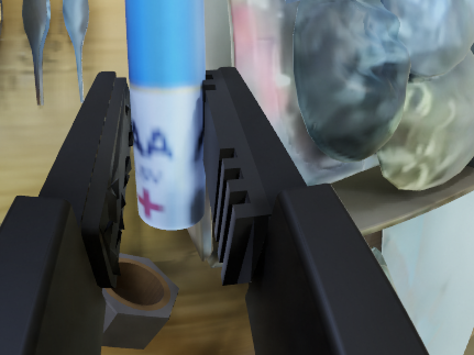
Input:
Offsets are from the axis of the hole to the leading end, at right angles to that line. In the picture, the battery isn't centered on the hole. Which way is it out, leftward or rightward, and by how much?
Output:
Leftward, 1.1 mm
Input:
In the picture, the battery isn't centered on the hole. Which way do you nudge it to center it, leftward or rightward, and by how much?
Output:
Rightward, 1.1 mm
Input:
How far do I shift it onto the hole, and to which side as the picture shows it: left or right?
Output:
1.1 mm to the right
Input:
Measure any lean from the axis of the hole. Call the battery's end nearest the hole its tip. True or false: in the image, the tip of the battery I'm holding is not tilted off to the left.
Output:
True
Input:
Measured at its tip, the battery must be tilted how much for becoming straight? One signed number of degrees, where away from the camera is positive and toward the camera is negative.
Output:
-14°
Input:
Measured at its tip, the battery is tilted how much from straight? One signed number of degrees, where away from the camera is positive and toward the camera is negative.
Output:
+14°
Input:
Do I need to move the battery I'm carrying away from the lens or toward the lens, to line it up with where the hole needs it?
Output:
I need to move it away from the lens.
